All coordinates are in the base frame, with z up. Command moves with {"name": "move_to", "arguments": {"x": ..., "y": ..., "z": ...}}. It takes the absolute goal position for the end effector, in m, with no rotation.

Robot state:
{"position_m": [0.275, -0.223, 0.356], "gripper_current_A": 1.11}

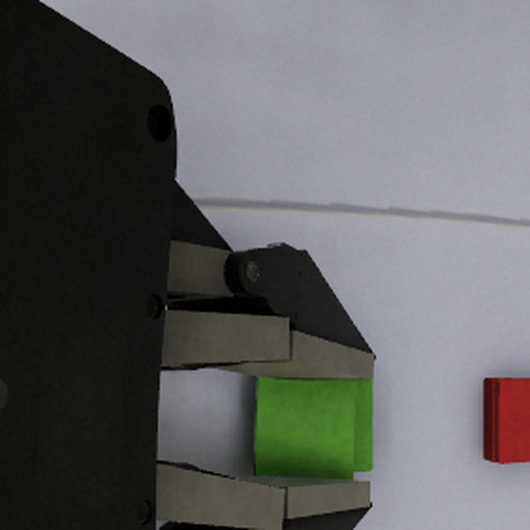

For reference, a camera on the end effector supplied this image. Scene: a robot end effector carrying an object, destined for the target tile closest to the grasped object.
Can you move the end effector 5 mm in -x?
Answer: {"name": "move_to", "arguments": {"x": 0.270, "y": -0.223, "z": 0.356}}
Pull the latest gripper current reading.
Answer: 1.11 A
